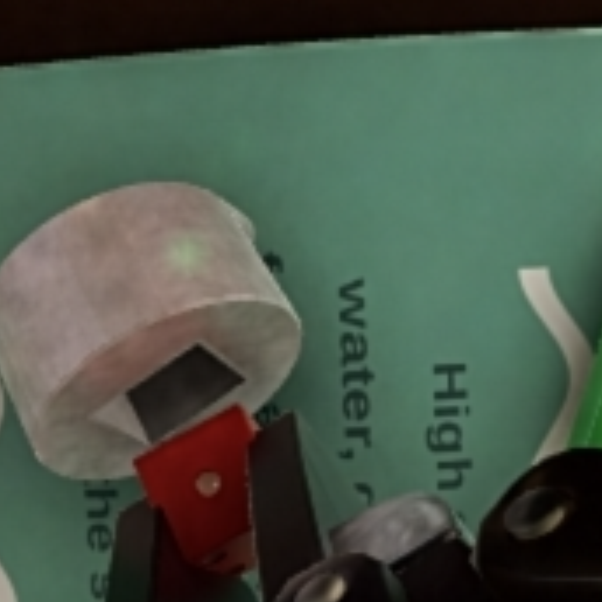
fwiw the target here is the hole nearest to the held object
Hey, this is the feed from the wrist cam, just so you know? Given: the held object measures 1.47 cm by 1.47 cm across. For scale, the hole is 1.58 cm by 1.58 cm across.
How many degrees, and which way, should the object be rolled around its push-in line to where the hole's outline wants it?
6° counterclockwise.
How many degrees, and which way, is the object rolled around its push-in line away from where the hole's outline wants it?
6° clockwise.
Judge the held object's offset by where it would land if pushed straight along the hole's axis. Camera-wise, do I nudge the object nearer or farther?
nearer
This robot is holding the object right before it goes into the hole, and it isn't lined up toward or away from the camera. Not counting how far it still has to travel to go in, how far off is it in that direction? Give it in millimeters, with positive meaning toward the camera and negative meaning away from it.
-2.1 mm
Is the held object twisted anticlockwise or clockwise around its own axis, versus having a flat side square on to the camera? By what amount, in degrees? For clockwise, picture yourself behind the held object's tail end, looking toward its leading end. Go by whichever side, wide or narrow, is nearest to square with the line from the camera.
anticlockwise, 10 deg
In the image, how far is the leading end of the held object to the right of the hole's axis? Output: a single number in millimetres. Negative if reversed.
0.3
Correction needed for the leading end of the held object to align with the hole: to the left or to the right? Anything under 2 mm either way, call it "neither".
neither
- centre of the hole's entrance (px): (172, 397)
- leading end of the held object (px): (203, 448)
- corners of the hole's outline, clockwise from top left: (92, 415), (197, 342), (247, 380), (151, 446)
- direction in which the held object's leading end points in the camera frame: [-0.44, -0.73, 0.53]
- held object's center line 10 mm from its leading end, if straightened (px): (240, 514)
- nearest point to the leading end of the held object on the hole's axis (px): (197, 443)
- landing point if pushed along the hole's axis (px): (178, 402)
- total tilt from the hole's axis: 3 deg
